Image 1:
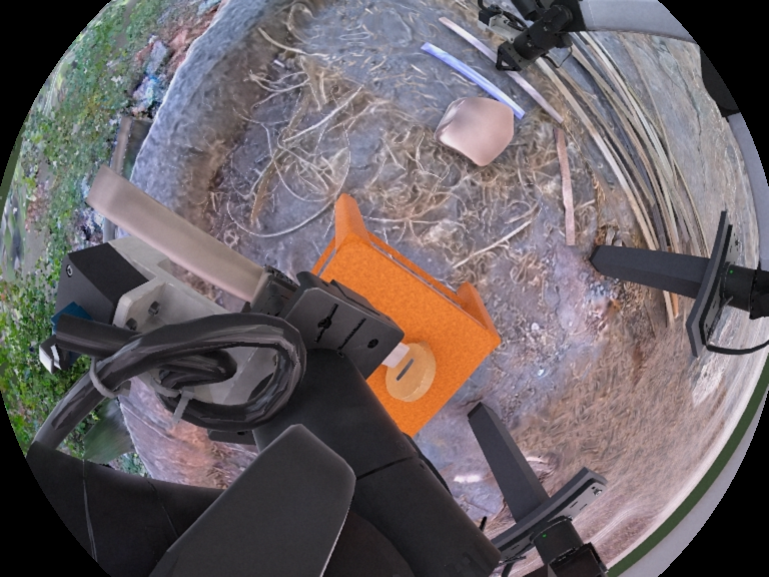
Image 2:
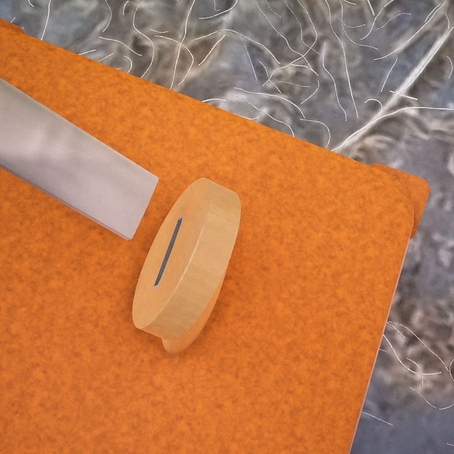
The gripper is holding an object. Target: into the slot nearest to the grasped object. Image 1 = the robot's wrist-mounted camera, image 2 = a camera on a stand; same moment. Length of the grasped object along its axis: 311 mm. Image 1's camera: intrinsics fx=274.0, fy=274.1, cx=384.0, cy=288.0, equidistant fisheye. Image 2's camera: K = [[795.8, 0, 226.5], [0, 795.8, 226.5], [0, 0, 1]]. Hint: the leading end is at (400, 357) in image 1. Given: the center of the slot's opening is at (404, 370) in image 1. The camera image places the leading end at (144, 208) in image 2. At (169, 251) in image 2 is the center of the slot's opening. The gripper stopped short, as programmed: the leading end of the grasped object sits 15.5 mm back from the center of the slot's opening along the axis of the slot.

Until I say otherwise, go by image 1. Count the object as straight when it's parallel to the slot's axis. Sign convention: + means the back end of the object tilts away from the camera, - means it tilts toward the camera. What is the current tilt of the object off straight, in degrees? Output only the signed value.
-9.3
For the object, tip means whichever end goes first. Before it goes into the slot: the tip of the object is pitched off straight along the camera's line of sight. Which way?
Away from the lens
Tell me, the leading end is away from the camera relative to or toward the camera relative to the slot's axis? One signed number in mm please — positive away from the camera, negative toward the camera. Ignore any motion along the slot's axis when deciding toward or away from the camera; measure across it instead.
-4.6
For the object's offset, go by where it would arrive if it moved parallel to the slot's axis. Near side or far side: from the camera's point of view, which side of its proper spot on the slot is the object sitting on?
Near side
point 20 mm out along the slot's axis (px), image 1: (391, 364)
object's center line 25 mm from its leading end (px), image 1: (385, 350)
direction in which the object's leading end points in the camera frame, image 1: [0.66, 0.45, 0.60]
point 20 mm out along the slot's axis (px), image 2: (123, 230)
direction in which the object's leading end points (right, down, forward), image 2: [0.77, 0.49, 0.41]
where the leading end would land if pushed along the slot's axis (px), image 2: (178, 224)
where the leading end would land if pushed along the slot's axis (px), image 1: (411, 362)
